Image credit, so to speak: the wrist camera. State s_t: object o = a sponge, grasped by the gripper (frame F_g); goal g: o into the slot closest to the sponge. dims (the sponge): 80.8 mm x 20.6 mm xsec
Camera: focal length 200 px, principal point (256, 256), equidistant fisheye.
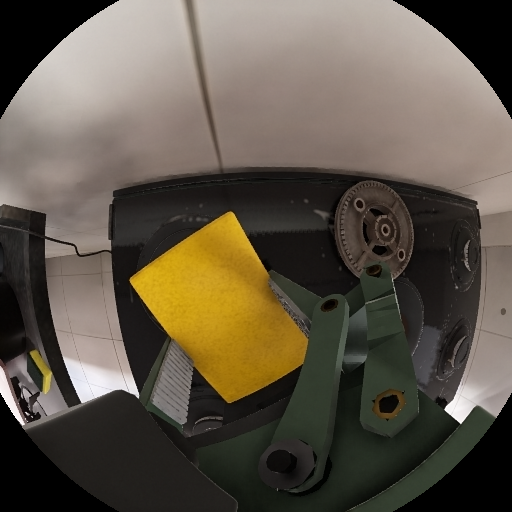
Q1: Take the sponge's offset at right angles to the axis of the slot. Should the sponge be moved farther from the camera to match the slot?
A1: No
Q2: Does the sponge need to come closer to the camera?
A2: Yes.
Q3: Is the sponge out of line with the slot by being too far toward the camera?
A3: No
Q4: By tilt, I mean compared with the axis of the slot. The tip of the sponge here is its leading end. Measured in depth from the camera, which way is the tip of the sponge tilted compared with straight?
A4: Away from the camera
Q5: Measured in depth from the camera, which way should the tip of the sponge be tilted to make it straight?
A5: Toward the camera
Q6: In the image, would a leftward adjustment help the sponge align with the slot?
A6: No
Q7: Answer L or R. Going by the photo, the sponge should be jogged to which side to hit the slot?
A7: R
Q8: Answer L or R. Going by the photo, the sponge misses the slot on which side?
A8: L
